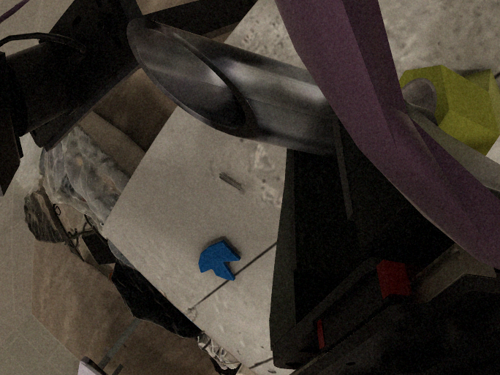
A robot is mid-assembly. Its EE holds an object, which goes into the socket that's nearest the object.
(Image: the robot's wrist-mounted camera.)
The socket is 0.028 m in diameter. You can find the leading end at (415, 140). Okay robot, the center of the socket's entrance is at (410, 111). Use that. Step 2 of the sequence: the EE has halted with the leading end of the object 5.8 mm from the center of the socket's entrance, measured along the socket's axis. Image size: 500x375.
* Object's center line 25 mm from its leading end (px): (362, 126)
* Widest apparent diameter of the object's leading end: 67 px
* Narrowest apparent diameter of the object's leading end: 43 px
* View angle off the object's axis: 50 deg
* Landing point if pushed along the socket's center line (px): (426, 144)

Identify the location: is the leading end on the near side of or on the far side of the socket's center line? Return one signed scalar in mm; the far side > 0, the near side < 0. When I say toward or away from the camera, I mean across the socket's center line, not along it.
-18.4

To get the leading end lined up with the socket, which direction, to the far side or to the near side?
Far side

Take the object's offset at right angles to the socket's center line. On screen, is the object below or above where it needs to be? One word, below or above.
below

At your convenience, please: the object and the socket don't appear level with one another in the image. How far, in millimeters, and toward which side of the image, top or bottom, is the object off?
Toward the bottom, 9.8 mm

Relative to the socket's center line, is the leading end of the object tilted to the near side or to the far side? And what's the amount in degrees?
Far side, 2 deg

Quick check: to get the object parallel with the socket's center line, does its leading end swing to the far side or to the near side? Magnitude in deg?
Near side, 2 deg

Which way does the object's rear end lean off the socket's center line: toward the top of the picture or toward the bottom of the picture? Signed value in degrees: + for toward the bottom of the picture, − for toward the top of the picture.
6

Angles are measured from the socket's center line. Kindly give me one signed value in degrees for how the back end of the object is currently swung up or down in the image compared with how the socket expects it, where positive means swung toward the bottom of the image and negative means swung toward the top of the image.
+6°
